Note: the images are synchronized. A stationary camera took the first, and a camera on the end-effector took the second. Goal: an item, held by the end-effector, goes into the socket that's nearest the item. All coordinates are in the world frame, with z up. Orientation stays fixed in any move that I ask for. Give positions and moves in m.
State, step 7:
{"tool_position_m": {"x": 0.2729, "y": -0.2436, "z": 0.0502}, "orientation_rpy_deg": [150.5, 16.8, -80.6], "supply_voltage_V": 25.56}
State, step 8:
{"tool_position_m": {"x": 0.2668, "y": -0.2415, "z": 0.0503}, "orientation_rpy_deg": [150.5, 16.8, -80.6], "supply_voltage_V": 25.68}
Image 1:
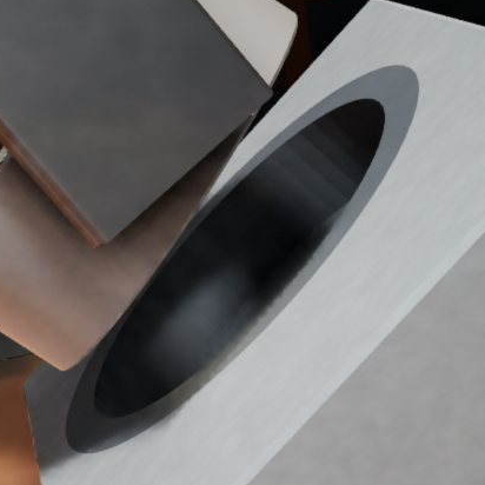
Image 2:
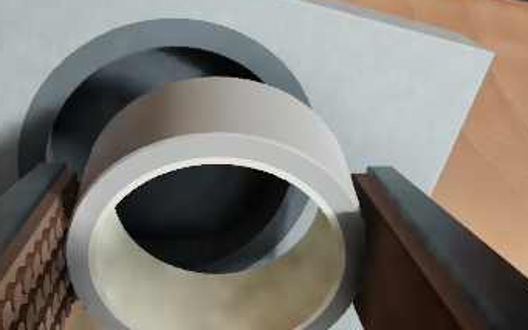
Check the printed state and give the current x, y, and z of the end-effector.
{"x": 0.2668, "y": -0.2415, "z": 0.0503}
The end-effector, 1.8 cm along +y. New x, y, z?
{"x": 0.2668, "y": -0.2235, "z": 0.0503}
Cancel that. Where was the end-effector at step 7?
{"x": 0.2729, "y": -0.2436, "z": 0.0502}
